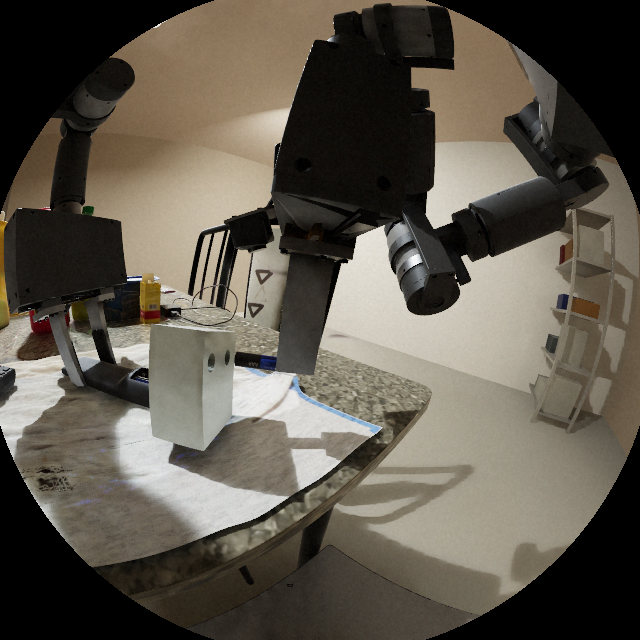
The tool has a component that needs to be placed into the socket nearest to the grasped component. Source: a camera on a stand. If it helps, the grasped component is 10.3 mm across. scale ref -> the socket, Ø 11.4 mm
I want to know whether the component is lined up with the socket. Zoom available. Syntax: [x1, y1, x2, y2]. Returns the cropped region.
[200, 300, 300, 400]
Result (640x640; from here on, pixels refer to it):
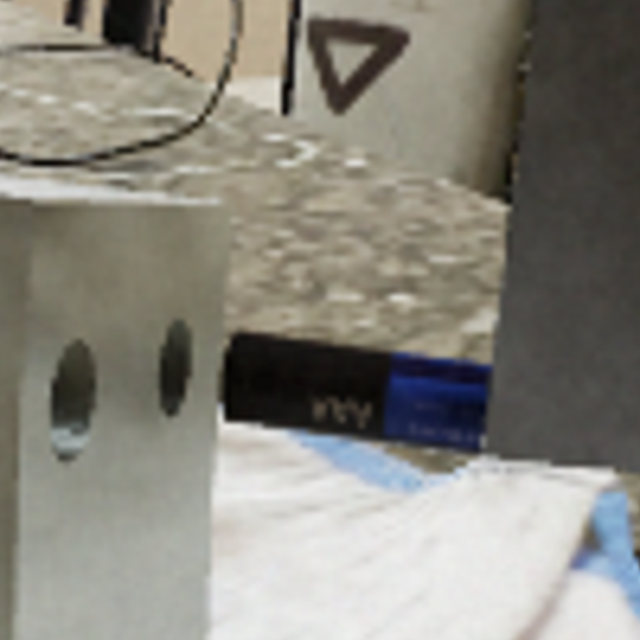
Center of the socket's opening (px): [175, 368]
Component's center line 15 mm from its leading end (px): [360, 394]
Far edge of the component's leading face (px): [232, 375]
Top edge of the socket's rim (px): [181, 317]
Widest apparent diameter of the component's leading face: 94 px
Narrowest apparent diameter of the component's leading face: 15 px
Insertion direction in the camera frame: [-0.99, -0.10, -0.07]
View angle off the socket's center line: 72°
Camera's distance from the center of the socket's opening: 16.9 cm
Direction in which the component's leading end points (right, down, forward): [-0.97, -0.14, -0.18]
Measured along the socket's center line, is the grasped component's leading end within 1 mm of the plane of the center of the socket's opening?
No
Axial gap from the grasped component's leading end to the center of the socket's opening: 7 mm
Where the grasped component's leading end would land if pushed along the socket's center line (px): [165, 366]
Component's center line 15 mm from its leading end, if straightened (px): [359, 391]
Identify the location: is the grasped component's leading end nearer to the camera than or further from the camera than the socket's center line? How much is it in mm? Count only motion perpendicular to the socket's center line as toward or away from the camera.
Unclear from this view: probably between 7 mm nearer and 4 mm further. I'd look again from closer, or from another side.
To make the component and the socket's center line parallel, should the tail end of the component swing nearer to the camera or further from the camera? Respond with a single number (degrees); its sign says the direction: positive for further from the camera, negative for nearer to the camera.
-7
